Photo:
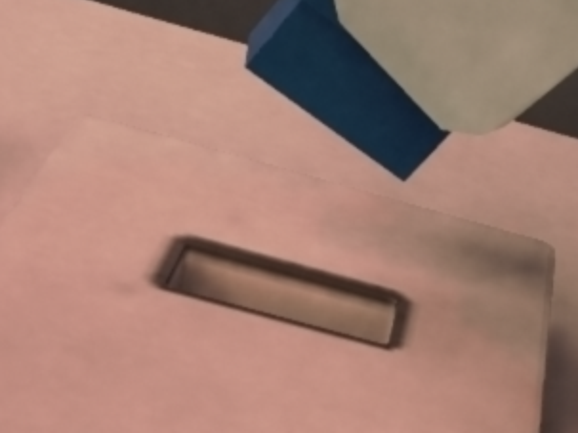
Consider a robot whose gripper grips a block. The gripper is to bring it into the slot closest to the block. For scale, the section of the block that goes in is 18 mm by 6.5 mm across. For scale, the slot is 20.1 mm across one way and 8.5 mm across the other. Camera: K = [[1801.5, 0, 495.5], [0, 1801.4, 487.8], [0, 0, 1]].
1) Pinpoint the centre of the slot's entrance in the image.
(285, 292)
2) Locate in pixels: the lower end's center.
(327, 109)
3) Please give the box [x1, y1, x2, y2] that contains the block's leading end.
[244, 33, 405, 183]
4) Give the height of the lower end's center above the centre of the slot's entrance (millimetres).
15 mm
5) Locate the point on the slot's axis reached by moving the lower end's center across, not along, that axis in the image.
(319, 142)
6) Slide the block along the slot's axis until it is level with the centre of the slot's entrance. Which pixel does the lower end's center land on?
(294, 254)
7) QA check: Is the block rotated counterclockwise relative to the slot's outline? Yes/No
Yes
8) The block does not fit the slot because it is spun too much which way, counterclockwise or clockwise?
counterclockwise
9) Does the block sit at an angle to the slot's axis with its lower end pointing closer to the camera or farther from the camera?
farther
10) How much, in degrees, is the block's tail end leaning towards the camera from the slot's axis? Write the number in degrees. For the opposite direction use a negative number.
3
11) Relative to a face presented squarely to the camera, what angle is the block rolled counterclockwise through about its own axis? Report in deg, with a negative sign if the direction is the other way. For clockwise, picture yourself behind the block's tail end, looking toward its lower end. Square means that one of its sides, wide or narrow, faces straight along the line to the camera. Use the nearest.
18
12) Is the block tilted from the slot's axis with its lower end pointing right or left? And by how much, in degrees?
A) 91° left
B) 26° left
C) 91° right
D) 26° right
B
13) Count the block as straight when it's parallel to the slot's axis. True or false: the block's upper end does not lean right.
false
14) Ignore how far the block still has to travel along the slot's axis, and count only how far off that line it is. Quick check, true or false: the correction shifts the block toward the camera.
True
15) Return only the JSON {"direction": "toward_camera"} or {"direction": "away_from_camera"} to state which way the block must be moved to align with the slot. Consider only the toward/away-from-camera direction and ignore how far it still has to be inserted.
{"direction": "toward_camera"}
